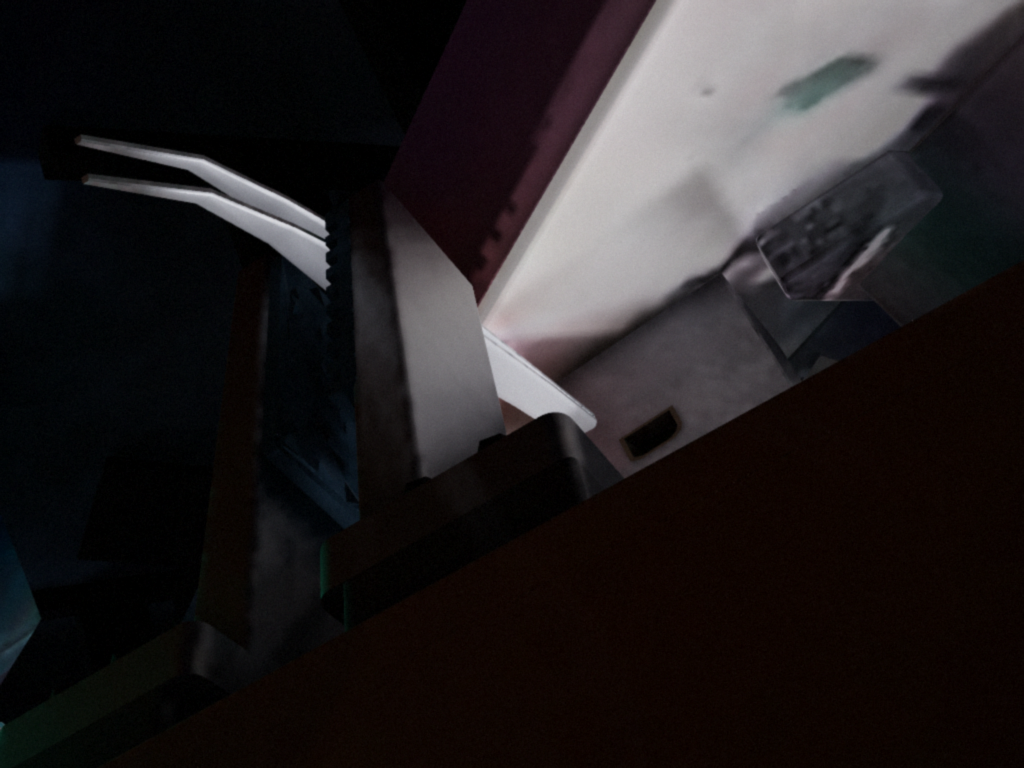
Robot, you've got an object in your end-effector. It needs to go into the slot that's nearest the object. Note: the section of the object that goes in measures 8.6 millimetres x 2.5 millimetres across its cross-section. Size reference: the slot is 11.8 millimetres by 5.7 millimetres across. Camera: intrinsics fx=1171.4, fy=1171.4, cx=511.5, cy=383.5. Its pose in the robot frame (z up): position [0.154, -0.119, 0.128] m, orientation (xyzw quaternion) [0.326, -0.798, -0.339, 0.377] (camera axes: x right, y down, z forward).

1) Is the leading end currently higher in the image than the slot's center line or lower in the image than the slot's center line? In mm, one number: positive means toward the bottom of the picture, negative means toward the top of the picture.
0.6
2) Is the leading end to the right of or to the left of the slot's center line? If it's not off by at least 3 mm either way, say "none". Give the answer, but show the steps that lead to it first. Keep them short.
Leading end at [583, 428], slot at [652, 435]
Gap along the axis ≈ 12.8 mm
Pushed straight in, it lands at [606, 444]
Its miss has a component of 46.6 px to the left
Scale that way ≈ 4.31 px/mm
Offset = 46.6 / 4.31 = 10.8 mm
Answer: Left
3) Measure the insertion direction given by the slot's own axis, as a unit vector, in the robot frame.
[-1.00, 0.06, 0.00]
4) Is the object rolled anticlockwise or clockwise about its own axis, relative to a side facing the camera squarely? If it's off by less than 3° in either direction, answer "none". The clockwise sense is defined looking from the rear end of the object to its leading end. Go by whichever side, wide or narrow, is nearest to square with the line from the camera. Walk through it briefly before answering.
Across its leading end, its midline runs from [567, 436] to [598, 421]
Square to the camera, that would run from [573, 443] to [592, 414]
So it's rolled about 33° clockwise
Answer: Clockwise
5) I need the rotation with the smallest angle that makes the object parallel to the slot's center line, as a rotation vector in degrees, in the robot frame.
[0, 2, 0]
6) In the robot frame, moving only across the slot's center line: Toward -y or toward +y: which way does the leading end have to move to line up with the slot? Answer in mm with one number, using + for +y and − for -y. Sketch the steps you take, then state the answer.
Move to the right ≈ 10.8 mm, along [-0.06, -0.90, 0.43]
Move toward the bottom of the picture ≈ -0.6 mm, along [0.03, 0.43, 0.90]
y: 10.8 × -0.9 + -0.6 × 0.43 = -10.0 mm
Answer: -10.0
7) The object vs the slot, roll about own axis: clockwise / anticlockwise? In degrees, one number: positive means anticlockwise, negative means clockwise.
-6
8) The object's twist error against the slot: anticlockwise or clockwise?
The twist error is clockwise.
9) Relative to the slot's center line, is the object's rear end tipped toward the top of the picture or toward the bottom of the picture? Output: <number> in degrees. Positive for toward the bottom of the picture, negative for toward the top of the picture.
1
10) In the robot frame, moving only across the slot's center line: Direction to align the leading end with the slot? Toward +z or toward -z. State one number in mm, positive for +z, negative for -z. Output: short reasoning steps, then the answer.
Move to the right ≈ 10.8 mm, along [-0.06, -0.90, 0.43]
Move toward the bottom of the picture ≈ -0.6 mm, along [0.03, 0.43, 0.90]
z: 10.8 × 0.43 + -0.6 × 0.9 = 4.1 mm
Answer: 4.1
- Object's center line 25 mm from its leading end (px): [533, 396]
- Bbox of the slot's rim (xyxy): [624, 411, 676, 456]
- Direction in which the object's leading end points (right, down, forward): [0.44, 0.28, 0.85]
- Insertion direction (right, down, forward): [0.45, 0.30, 0.84]
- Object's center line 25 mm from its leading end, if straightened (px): [531, 394]
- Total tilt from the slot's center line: 2°
